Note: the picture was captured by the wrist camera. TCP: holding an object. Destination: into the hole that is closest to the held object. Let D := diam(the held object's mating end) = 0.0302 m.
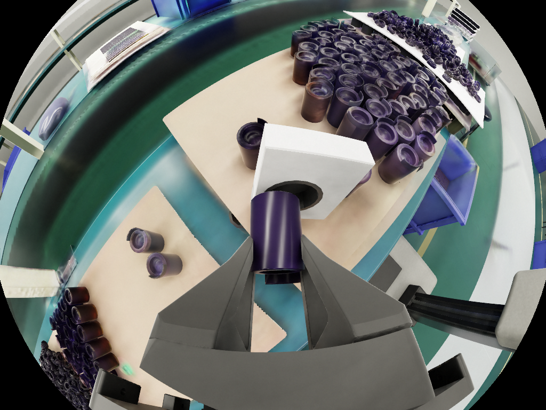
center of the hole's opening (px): [292, 198]
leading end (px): [275, 202]
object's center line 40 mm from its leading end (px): [277, 266]
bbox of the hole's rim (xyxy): [265, 183, 318, 210]
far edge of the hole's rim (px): [292, 210]
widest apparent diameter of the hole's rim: 53 px
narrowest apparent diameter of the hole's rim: 26 px
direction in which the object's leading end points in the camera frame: [-0.03, -0.91, 0.42]
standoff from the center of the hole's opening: 3.8 mm
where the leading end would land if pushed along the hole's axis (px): [274, 196]
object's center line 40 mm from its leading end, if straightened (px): [277, 266]
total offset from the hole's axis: 11.8 mm
